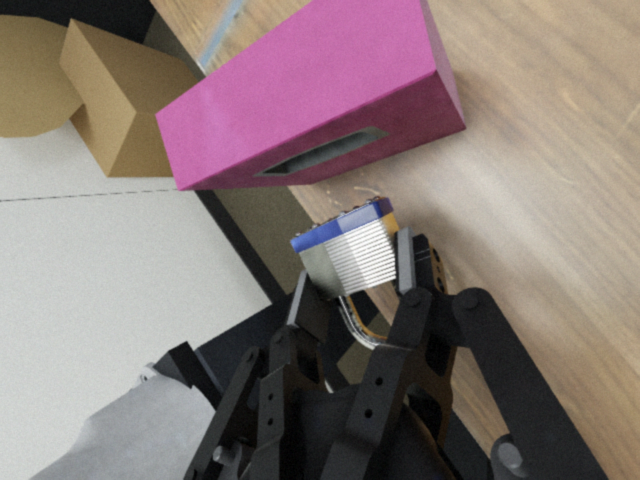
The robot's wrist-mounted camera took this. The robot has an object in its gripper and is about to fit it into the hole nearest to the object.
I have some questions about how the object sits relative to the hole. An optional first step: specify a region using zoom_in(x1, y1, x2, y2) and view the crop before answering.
zoom_in(170, 60, 540, 430)
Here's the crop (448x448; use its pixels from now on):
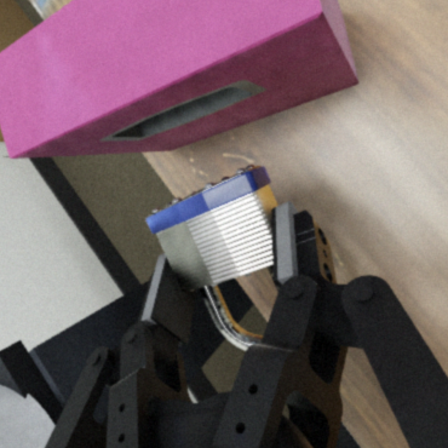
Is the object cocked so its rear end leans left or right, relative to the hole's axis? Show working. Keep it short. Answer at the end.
Leading end at x=200, y=187
50 mm back along its center line: x=248, y=295
If it were straight, that would be at x=230, y=300
The difference has a component of 17.8 px right
At about 2.36 px/mm, that's 17.8 / 2.36 = 7.5 mm
Its rear end leans asin(7.5 / 50) = 9° that way, so its leading end points left
Answer: right
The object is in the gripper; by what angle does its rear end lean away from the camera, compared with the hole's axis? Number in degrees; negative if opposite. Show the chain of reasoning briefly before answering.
If it were straight, the object would be seen about 89° from end-on
It's seen about 88° from end-on
Its rear end leans 89 - 88 = 1° toward the camera, so its leading end points away from the camera
Answer: -1
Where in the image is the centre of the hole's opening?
x=180, y=115
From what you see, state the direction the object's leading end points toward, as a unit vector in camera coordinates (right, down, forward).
[-0.41, -0.91, -0.02]
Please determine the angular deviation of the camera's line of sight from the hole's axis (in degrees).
78 degrees
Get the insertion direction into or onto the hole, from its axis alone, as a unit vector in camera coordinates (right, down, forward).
[-0.26, -0.96, -0.05]
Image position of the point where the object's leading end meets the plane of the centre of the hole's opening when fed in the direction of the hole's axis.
x=181, y=118
